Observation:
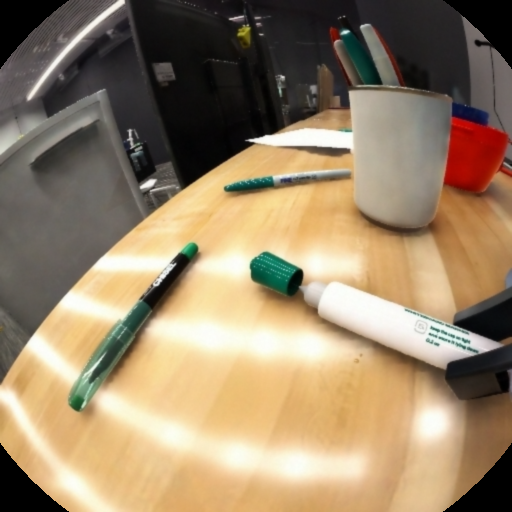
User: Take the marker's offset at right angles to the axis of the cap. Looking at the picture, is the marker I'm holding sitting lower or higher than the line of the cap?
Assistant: lower

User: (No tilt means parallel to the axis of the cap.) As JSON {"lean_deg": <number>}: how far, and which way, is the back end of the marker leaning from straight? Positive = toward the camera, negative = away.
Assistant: {"lean_deg": 2}

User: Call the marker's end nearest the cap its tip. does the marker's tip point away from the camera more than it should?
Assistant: yes

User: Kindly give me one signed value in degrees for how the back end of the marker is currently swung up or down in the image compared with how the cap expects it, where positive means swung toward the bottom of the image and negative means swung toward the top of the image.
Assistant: -2°

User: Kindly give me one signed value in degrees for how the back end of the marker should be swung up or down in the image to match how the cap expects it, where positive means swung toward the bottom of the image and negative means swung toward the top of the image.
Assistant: +2°

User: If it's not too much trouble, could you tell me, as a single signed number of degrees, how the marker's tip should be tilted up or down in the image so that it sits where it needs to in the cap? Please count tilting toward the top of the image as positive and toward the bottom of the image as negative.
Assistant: +2°
